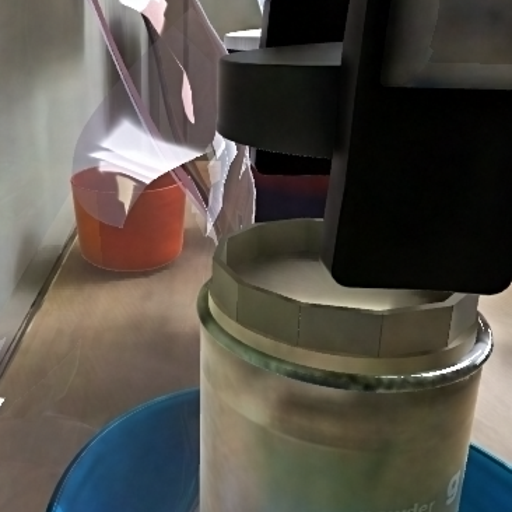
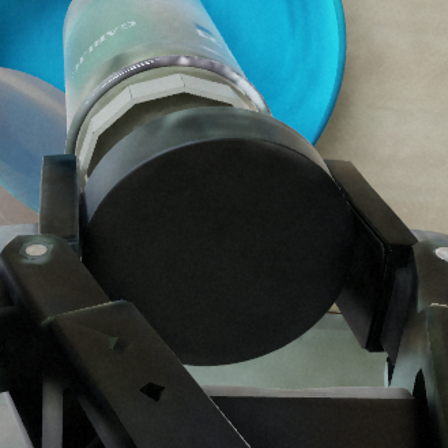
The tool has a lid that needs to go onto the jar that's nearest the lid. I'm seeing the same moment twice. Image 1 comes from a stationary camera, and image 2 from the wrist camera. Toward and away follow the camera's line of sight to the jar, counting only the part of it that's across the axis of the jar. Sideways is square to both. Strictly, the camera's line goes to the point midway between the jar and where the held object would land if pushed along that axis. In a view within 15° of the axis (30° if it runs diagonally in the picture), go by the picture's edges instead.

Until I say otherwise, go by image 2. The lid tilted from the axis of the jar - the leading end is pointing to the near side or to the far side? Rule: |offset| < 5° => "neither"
neither
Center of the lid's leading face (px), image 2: x=205, y=223
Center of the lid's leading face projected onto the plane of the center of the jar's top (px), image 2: x=185, y=164
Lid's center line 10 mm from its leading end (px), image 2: x=215, y=253
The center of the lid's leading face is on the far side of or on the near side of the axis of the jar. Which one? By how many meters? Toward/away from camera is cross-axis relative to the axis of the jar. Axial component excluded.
Near side, 0.0025 m
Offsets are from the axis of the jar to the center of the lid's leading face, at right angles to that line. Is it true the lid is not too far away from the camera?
Yes
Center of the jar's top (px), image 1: x=335, y=257
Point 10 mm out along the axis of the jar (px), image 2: x=184, y=200
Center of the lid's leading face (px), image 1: x=370, y=126
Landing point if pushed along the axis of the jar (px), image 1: x=357, y=260
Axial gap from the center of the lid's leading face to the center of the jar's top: 0.0243 m
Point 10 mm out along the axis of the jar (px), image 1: x=339, y=204
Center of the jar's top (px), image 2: x=177, y=177
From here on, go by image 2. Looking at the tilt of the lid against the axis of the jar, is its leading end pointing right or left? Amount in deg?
0°
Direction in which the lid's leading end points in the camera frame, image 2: [-0.01, -0.43, 0.90]
